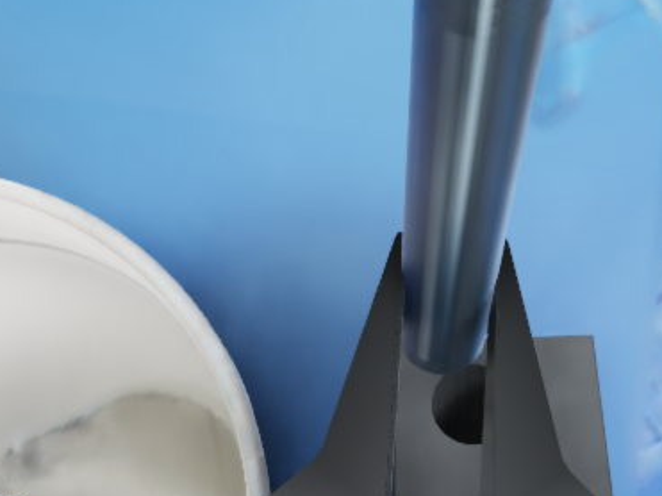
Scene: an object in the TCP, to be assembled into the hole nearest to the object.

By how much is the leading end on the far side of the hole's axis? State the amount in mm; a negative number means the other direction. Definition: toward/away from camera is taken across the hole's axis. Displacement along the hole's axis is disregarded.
-1
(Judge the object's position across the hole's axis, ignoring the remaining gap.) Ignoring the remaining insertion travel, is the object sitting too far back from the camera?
No.
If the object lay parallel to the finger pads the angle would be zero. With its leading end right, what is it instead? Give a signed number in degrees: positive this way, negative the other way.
0
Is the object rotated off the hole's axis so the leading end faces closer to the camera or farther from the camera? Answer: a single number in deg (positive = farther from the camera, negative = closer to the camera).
2
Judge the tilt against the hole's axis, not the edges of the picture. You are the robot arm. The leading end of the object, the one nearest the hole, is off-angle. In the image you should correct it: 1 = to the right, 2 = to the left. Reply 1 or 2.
1
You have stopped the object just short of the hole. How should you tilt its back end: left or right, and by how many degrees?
Left, 4°
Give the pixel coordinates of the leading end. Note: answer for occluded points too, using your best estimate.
[441, 332]
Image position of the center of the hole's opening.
[472, 403]
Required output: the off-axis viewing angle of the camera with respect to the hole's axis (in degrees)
22°
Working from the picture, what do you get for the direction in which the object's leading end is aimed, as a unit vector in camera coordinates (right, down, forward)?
[-0.08, 0.61, 0.79]
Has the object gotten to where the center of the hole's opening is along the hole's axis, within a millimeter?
No
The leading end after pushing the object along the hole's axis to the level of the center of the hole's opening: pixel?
[446, 413]
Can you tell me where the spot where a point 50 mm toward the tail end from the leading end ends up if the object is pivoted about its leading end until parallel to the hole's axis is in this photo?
[428, 91]
